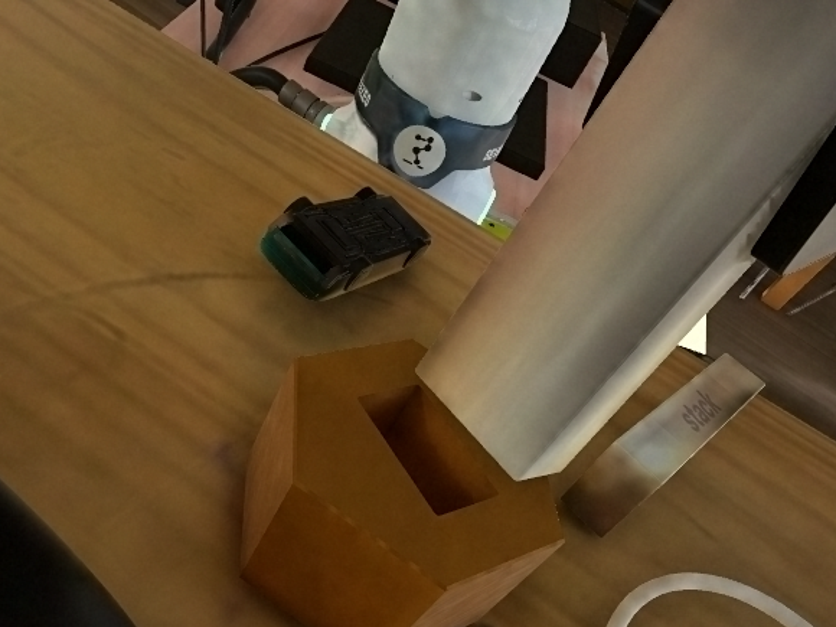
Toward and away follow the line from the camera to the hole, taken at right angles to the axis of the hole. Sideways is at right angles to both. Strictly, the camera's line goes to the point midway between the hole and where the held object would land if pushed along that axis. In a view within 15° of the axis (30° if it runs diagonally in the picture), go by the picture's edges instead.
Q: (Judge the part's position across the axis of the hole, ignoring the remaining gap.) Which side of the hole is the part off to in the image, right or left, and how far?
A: Right, 6 mm
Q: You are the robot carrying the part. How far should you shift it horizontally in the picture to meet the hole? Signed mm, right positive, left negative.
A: -6 mm
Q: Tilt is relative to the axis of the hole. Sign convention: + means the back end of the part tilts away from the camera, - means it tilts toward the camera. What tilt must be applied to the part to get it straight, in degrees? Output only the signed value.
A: -13
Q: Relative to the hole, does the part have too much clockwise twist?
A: No.
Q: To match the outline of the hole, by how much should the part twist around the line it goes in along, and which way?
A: Clockwise, 2°.
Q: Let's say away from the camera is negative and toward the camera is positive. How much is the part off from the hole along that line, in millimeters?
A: +5 mm
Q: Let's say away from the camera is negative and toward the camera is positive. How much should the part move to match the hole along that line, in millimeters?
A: -5 mm
